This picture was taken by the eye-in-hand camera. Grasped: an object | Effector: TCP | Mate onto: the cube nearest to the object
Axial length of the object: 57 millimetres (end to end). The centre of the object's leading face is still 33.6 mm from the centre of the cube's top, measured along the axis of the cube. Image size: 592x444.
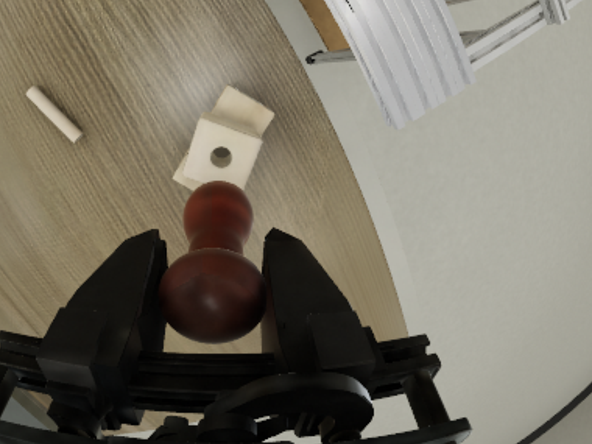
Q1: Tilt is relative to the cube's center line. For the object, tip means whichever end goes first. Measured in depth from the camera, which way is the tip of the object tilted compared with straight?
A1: Toward the camera
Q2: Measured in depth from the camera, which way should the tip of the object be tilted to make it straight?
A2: Away from the camera
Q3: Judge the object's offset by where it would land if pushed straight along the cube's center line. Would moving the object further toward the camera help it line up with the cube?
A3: Yes
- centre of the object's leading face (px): (218, 209)
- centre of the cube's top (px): (221, 158)
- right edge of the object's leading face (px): (251, 211)
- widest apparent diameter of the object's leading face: 65 px
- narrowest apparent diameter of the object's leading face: 56 px
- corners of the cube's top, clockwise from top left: (199, 117), (264, 140), (241, 197), (179, 175)
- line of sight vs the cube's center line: 14°
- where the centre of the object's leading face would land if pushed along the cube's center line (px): (220, 181)
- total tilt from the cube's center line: 6°
